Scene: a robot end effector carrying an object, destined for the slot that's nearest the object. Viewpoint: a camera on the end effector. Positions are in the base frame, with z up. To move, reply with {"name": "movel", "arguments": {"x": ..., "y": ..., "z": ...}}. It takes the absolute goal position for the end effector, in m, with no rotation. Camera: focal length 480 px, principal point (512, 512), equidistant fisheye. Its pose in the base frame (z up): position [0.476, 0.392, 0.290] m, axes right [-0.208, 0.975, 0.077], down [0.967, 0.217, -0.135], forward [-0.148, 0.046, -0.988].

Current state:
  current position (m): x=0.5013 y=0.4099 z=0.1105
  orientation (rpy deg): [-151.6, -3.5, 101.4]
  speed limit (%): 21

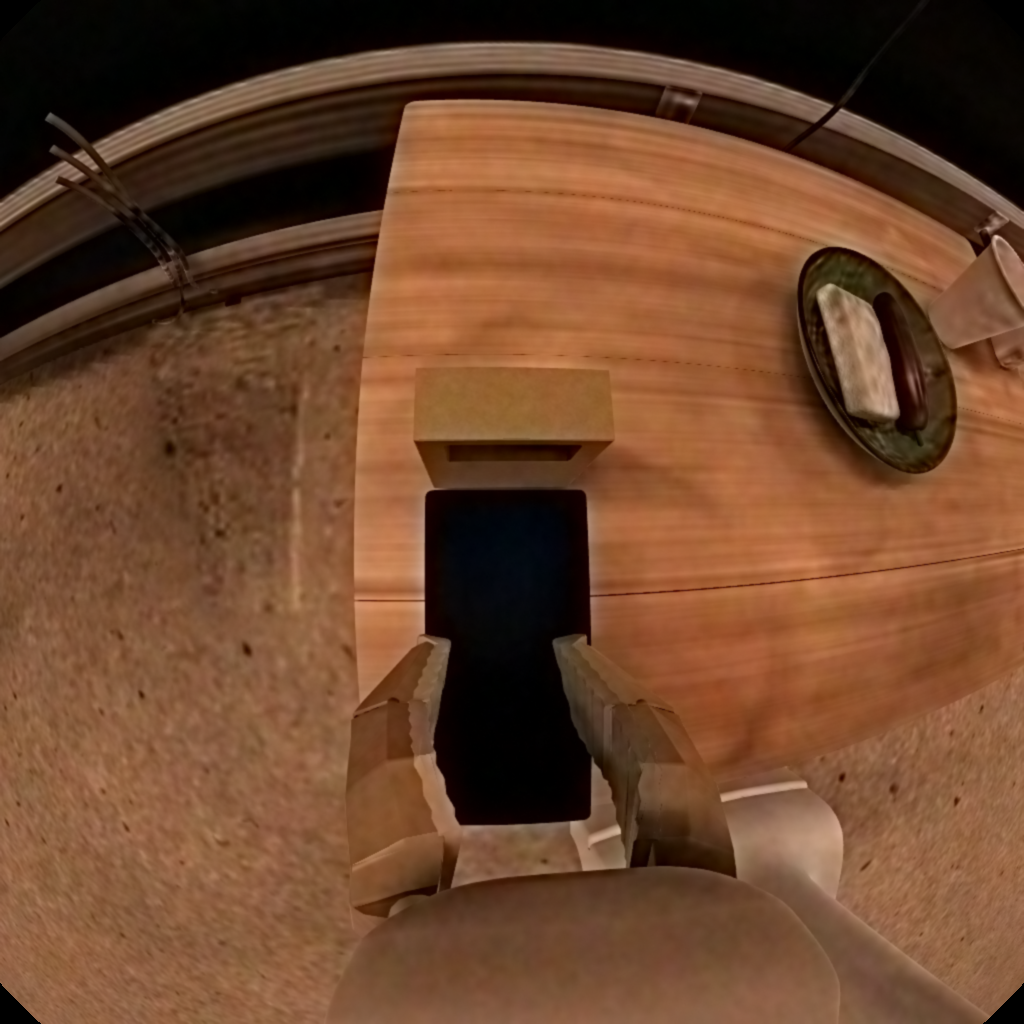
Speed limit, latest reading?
21%
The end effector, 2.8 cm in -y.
{"name": "movel", "arguments": {"x": 0.5013, "y": 0.3819, "z": 0.1105}}
